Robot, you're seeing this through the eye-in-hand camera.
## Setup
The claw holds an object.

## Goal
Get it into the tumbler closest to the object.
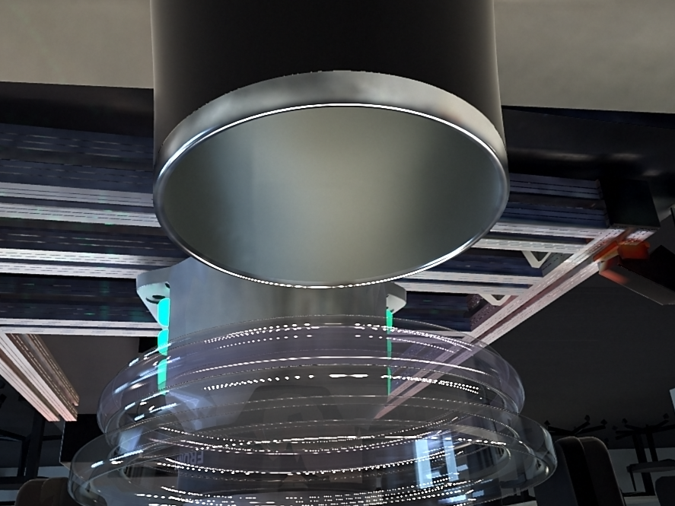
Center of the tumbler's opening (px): x=332, y=219
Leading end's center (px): x=313, y=395
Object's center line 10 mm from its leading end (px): x=315, y=451
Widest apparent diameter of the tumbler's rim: 336 px
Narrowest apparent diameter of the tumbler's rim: 176 px
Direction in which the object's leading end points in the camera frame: [-0.05, -0.88, 0.47]
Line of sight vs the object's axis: 71.9°
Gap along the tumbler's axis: 43.0 mm
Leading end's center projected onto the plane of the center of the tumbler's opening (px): x=307, y=193
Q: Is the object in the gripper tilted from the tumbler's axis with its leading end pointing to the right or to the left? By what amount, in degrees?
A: 0.5° left
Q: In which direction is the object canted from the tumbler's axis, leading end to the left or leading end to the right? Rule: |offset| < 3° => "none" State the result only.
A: none
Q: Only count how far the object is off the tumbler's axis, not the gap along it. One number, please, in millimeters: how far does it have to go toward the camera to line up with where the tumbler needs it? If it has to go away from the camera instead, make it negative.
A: -11.1 mm
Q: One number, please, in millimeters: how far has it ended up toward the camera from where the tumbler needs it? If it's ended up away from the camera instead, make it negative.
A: +11.1 mm
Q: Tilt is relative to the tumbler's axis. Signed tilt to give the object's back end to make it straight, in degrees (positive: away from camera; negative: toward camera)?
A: +4.6°
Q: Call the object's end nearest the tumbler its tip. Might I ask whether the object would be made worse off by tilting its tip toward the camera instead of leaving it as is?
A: No
